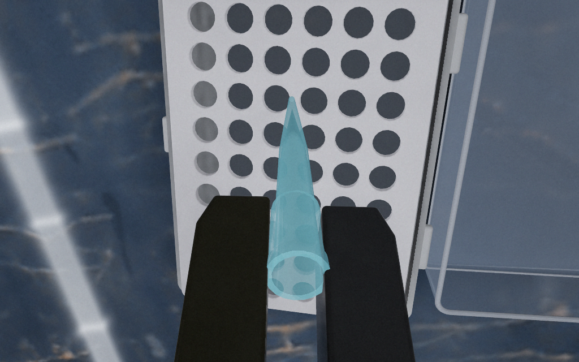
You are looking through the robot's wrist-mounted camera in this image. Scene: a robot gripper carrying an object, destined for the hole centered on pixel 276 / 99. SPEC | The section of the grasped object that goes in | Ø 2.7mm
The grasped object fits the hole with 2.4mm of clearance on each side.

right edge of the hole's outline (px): (289, 99)
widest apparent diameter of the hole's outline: 28 px
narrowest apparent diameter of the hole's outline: 27 px
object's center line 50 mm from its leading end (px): (295, 199)
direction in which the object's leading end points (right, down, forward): [-0.01, -0.51, 0.86]
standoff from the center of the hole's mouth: 2.8 mm
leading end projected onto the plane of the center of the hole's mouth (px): (293, 97)
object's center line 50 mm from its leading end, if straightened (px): (245, 152)
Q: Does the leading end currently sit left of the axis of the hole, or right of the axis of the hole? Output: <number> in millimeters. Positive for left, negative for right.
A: -4.9
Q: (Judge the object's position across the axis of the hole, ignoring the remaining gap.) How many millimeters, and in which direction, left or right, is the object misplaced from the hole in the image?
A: 4.9 mm, right
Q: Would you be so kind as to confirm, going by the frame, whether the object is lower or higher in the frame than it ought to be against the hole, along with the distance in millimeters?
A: Higher, 0.7 mm
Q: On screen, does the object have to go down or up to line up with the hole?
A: Down
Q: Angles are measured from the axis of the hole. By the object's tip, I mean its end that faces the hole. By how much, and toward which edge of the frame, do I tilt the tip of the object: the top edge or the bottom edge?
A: 10° toward the bottom edge
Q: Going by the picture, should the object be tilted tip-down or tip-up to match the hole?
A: tip-down
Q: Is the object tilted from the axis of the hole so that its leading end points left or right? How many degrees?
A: left, 10°
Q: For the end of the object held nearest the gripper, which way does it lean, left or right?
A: right
